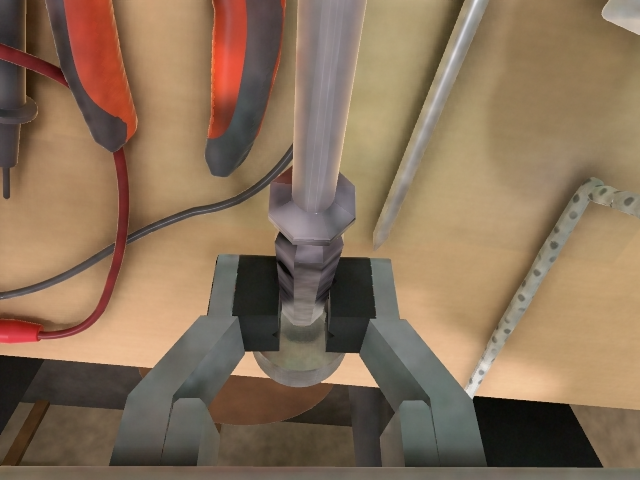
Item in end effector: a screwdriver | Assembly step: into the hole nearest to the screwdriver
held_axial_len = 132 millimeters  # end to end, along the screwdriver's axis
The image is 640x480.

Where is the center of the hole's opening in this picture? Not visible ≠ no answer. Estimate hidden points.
(301, 315)

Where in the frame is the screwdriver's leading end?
(302, 310)

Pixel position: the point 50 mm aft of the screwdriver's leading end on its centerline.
(307, 254)

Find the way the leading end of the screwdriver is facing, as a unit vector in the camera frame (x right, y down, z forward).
[-0.06, 0.36, 0.93]

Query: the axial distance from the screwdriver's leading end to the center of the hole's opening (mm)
3.3 mm

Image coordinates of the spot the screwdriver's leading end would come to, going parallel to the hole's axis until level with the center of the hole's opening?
(301, 313)

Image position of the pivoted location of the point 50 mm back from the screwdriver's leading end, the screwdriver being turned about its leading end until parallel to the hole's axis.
(310, 222)

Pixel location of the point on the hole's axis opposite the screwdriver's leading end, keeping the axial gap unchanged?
(302, 311)

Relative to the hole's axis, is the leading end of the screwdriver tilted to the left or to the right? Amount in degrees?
0°

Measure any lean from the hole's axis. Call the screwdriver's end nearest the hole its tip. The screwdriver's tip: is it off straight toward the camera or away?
Away, by 8°.

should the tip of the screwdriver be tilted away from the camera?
no
